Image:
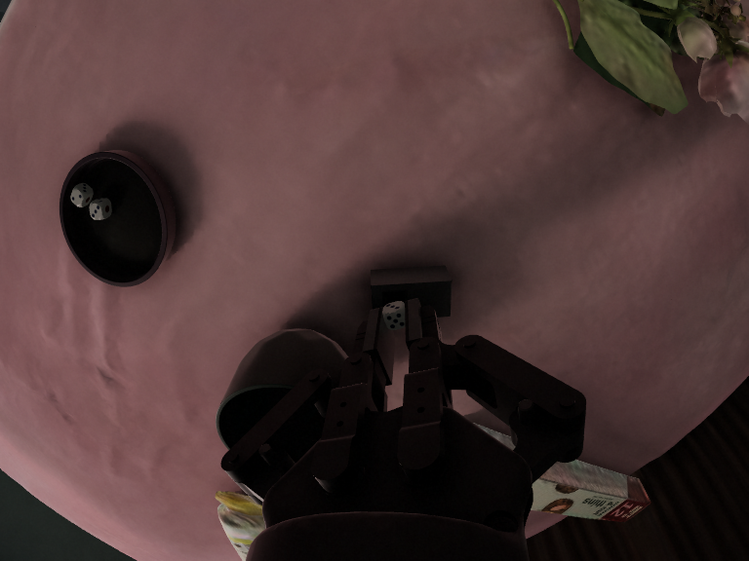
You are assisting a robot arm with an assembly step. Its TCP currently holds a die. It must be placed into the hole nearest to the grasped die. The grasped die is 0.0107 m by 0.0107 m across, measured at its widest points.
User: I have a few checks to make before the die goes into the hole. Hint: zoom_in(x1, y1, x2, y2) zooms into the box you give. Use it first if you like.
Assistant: zoom_in(350, 260, 450, 360)
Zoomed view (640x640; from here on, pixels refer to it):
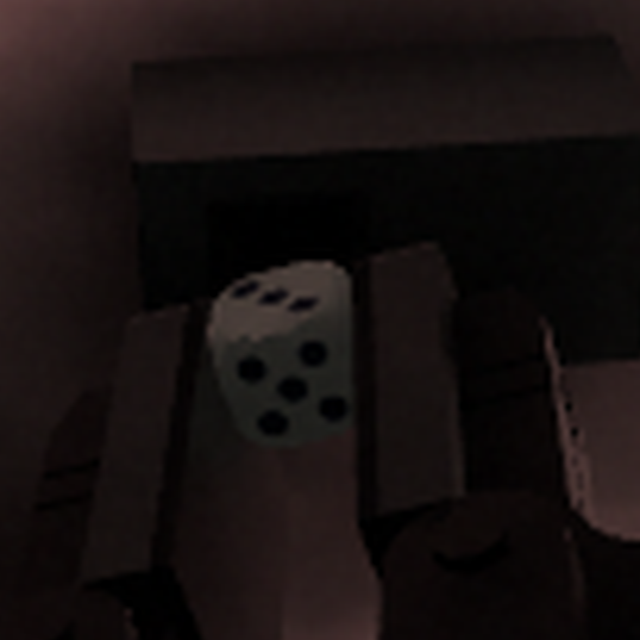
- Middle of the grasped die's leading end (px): (298, 320)
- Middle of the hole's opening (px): (291, 265)
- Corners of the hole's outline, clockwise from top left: (217, 208), (359, 200), (361, 321), (223, 329)
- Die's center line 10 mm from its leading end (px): (293, 384)
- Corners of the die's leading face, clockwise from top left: (212, 281), (341, 247), (382, 358), (255, 391)
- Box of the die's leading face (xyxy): [212, 247, 382, 391]
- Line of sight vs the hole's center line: 30°
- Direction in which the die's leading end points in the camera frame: [0.09, -0.42, 0.90]
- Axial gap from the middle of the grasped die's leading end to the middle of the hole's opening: 8.5 mm
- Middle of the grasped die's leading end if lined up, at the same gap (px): (298, 317)
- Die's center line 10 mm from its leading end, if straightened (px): (308, 387)
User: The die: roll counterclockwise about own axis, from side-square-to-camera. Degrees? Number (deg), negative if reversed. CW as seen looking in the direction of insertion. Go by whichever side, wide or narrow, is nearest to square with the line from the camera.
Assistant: 22
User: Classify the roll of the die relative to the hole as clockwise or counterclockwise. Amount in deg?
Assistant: Counterclockwise, 17°
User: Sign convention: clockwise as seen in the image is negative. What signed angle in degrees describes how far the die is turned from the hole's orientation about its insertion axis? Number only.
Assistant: 17
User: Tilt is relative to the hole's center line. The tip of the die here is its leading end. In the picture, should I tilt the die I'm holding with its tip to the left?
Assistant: Yes
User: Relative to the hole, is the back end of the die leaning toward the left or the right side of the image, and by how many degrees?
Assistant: Toward the left side, 6 degrees
